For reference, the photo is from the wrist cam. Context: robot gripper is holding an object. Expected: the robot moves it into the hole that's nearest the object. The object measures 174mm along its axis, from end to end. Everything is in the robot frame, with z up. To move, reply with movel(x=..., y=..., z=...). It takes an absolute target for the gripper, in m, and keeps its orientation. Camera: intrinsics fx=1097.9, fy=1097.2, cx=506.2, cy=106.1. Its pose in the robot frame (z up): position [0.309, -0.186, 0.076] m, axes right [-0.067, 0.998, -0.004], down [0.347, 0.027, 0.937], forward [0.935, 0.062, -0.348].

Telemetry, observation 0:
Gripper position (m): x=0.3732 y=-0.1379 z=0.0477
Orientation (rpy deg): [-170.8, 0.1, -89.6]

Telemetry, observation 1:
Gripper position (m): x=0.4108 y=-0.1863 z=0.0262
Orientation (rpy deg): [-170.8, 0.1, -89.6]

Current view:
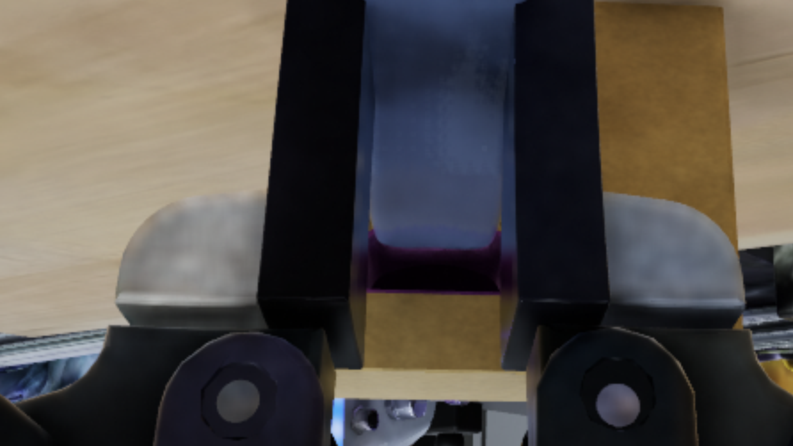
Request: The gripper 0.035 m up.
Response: movel(x=0.4108, y=-0.1863, z=0.0612)
